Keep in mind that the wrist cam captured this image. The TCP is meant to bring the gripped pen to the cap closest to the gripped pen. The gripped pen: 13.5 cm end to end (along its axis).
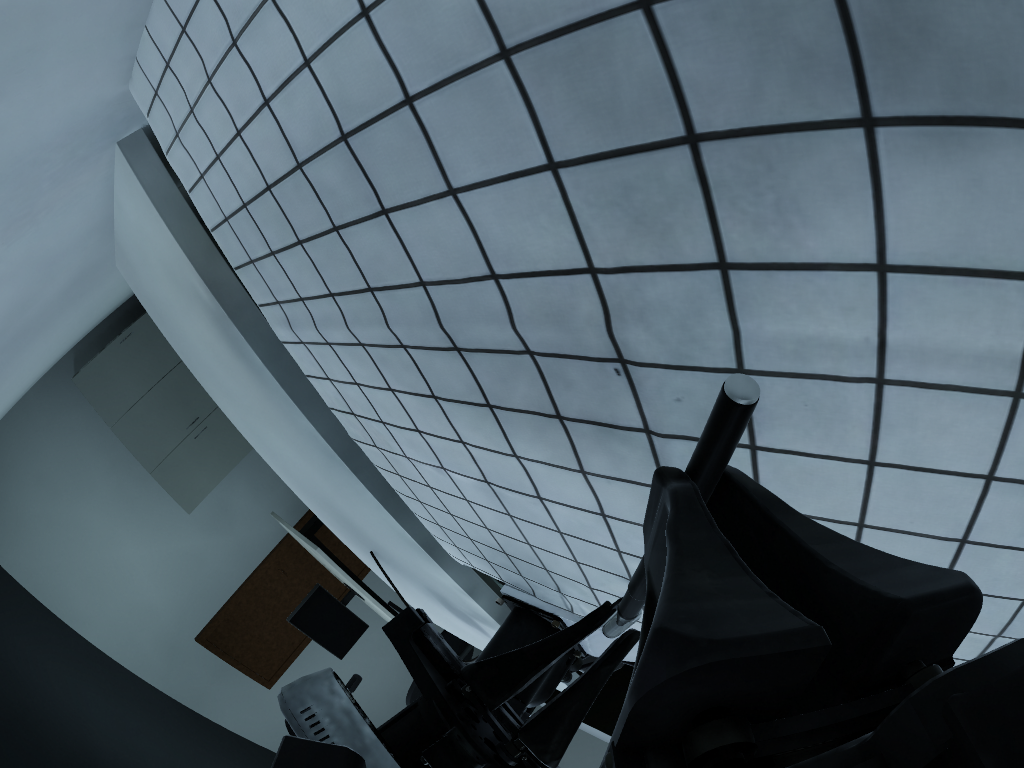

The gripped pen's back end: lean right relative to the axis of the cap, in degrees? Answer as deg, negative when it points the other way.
0
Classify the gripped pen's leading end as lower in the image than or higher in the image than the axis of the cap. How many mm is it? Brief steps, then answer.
Leading end at (620, 622), cap at (630, 611)
Gap along the axis ≈ 4.3 mm
Pushed straight in, it lands at (618, 624)
Its miss has a component of 12.1 px toward the bottom of the picture
Scale that way ≈ 2.29 px/mm
Offset = 12.1 / 2.29 = 5.3 mm
Answer: 5.3 mm lower
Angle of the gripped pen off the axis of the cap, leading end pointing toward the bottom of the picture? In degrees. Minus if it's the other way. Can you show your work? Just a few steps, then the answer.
Leading end at (620, 622)
50 mm back along its center line: (649, 572)
If it were straight, that would be at (653, 591)
The difference has a component of 19.1 px toward the top of the picture
At about 2.96 px/mm, that's 19.1 / 2.96 = 6.5 mm
Its back end leans asin(6.5 / 50) = 7° that way, so its leading end points toward the bottom of the picture
Answer: 7
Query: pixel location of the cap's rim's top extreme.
(629, 601)
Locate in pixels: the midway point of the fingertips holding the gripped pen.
(690, 495)
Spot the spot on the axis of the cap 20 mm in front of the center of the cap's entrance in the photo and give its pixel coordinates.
(642, 600)
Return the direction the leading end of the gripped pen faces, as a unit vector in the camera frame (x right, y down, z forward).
[-0.01, 0.71, 0.70]
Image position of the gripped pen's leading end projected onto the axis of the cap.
(633, 609)
